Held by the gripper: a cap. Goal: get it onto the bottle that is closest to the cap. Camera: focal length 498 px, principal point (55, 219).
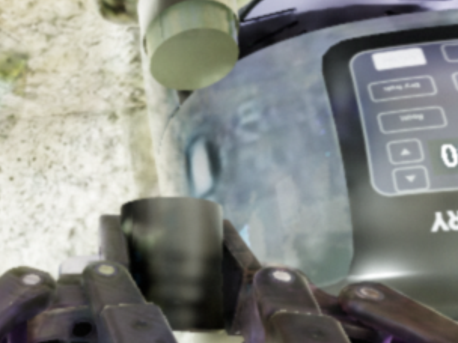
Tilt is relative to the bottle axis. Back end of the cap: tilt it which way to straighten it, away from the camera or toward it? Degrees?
Toward the camera, 14°

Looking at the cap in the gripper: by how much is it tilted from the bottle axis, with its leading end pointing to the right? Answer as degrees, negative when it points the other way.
6

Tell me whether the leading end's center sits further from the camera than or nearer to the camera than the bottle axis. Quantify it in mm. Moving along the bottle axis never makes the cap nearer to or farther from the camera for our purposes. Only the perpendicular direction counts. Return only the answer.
15.3 mm further

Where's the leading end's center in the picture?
(170, 208)

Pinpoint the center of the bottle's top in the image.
(193, 61)

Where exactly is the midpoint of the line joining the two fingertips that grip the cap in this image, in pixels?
(161, 242)

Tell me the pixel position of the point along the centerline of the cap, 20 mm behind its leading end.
(169, 272)

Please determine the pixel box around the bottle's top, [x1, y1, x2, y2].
[149, 27, 238, 90]

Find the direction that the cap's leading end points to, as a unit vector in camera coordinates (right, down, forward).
[0.05, -0.98, 0.20]

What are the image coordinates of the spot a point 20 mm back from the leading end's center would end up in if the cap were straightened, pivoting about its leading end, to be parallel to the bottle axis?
(175, 268)

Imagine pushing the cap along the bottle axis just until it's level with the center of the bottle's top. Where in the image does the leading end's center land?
(159, 98)
